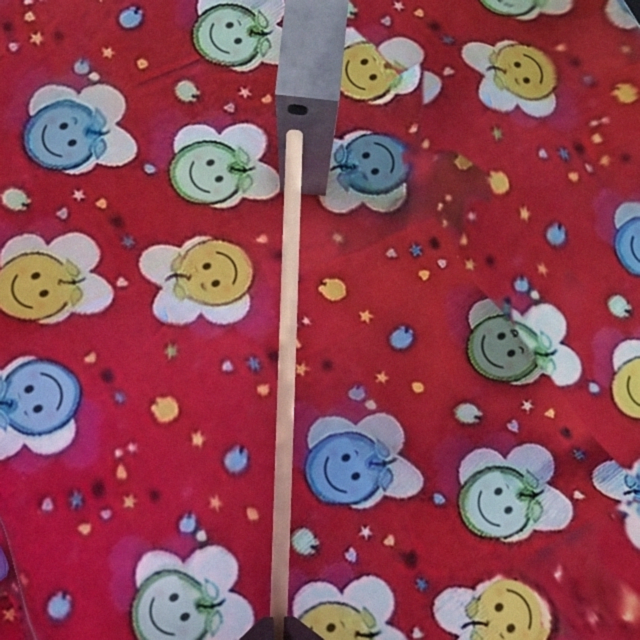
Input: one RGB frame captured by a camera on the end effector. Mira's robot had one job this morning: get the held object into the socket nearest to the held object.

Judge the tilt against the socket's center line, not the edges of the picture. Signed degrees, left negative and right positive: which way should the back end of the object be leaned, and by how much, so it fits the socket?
-4°

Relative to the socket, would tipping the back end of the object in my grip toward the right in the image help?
No

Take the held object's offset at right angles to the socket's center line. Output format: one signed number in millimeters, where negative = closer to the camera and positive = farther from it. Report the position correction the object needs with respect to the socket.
-2.4

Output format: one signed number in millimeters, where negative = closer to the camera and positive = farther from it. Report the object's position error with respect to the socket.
2.4
